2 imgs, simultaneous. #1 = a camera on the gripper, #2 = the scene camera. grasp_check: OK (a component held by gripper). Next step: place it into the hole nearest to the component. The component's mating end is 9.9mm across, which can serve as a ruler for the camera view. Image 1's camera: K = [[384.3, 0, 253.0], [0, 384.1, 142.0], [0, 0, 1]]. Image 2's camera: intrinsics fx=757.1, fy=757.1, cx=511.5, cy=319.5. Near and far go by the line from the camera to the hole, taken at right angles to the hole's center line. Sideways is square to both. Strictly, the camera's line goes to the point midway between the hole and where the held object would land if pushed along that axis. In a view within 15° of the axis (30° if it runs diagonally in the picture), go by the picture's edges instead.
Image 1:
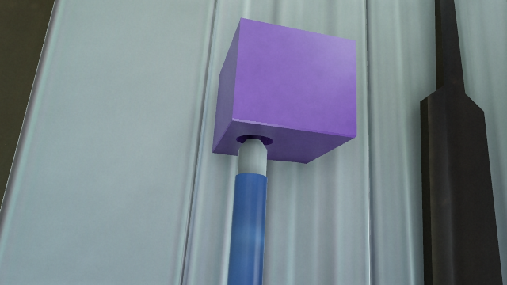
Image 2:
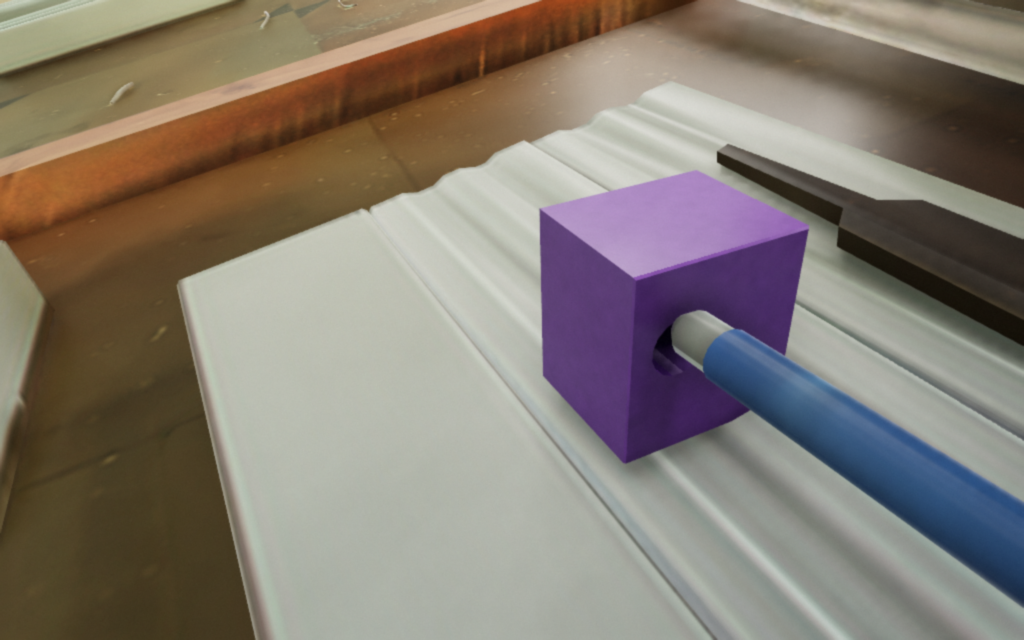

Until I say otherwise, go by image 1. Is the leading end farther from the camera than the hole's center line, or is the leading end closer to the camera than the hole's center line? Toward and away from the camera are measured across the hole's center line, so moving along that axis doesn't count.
Closer

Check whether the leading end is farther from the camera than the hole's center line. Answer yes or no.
No

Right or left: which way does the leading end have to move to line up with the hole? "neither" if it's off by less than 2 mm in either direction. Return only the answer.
neither

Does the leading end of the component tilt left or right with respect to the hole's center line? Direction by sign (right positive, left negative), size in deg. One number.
-0.4

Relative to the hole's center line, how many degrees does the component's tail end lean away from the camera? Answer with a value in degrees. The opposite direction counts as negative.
-4.2

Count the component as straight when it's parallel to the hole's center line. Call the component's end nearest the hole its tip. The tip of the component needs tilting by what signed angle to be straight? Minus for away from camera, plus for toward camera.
+4.2°
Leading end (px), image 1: (253,141)
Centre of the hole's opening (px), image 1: (254,140)
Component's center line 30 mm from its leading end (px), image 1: (247,236)
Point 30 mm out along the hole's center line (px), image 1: (248,231)
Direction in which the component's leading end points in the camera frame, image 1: [0.06, -0.94, 0.34]
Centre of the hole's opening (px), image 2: (680,346)
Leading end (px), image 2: (682,326)
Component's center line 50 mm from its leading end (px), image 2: (926,489)
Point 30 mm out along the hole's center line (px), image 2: (799,440)
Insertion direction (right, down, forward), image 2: [-0.45, -0.46, 0.77]
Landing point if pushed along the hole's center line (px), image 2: (675,321)
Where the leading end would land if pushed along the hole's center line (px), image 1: (254,134)

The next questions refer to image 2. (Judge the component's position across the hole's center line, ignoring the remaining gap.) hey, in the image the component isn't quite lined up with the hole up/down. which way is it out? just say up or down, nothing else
up

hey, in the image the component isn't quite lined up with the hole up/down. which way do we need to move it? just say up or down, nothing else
down
